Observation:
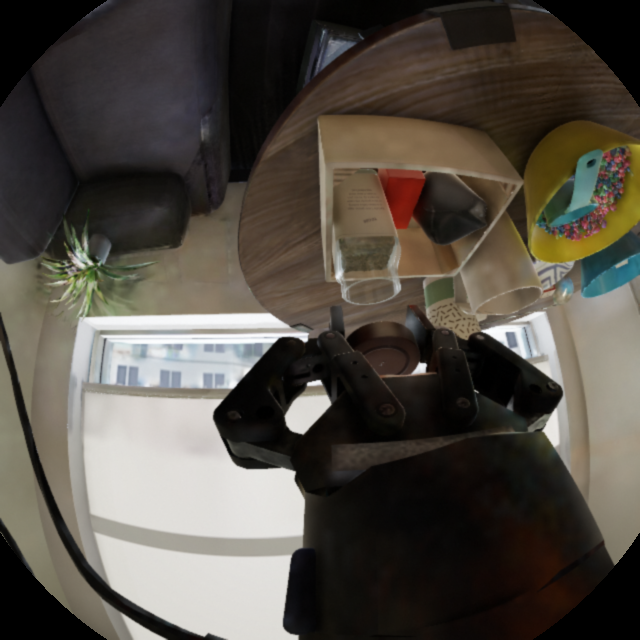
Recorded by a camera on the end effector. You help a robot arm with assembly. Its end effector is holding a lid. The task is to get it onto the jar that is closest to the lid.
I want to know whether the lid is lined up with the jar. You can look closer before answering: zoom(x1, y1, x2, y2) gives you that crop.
zoom(280, 250, 420, 390)
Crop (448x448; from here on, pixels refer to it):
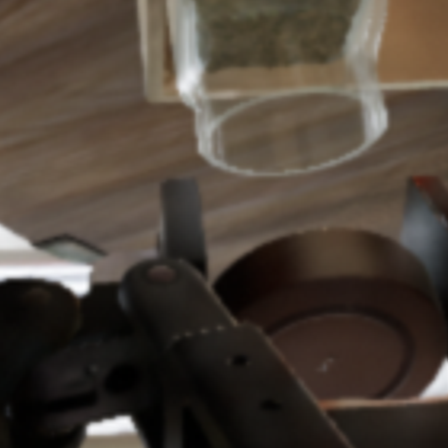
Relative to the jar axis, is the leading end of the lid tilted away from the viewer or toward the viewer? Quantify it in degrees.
29° away
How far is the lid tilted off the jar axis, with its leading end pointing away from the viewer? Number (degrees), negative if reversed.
29
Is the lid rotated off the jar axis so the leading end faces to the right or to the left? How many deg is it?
2° left
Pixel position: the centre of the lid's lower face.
[317, 316]
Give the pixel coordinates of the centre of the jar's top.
[293, 135]
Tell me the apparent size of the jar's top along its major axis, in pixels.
189
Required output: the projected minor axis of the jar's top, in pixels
83
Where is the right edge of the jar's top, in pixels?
[388, 120]
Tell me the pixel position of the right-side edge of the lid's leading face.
[433, 295]
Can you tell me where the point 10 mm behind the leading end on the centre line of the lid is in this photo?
[325, 357]
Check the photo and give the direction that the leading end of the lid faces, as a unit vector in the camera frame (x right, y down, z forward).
[0.02, -0.65, 0.76]
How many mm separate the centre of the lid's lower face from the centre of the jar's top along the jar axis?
37.4 mm
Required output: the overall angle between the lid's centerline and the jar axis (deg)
29
